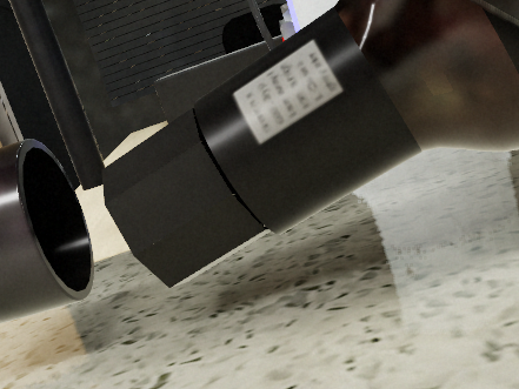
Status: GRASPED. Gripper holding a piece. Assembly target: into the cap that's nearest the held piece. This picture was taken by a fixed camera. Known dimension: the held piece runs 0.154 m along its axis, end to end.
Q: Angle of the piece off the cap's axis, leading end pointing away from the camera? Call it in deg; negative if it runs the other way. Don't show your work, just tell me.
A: 7

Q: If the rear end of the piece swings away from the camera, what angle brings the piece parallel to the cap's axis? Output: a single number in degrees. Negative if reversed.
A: 7
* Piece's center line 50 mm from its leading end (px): (368, 84)
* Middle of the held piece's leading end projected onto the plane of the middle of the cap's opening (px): (70, 249)
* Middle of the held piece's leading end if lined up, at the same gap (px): (134, 196)
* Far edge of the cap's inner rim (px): (80, 214)

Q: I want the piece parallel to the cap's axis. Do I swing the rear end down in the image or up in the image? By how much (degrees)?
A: Down, 15°

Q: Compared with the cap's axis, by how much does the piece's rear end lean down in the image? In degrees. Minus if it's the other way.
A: -15
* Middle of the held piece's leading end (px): (145, 227)

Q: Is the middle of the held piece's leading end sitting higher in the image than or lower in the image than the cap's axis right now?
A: Lower
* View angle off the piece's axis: 71°
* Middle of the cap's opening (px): (58, 219)
